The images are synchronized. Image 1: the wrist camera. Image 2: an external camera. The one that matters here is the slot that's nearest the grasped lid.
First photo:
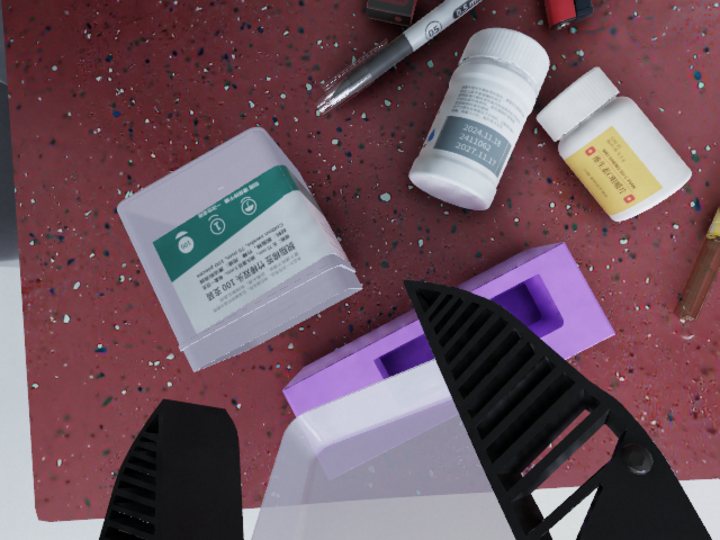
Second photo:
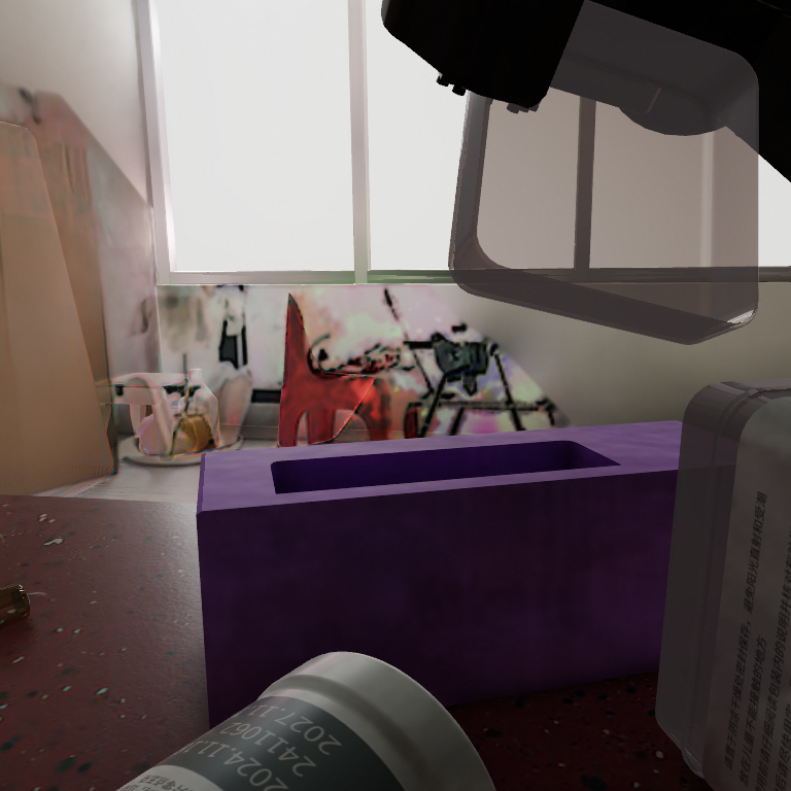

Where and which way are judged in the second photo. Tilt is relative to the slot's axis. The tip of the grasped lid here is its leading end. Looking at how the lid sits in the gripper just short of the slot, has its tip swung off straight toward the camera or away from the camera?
Its tip has swung 26° toward the camera.
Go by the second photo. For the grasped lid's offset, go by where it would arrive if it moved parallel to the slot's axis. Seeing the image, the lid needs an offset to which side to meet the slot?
The left
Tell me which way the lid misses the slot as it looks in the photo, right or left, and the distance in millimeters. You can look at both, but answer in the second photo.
Right, 33.8 millimeters
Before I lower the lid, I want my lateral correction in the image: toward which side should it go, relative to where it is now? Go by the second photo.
The left.
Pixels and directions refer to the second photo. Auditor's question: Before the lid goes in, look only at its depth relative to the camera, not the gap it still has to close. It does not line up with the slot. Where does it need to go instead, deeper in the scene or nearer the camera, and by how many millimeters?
Nearer the camera, 12.4 mm
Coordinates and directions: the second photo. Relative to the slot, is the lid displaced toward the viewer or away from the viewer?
Away from the viewer
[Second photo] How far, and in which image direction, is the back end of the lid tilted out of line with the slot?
3° to the right
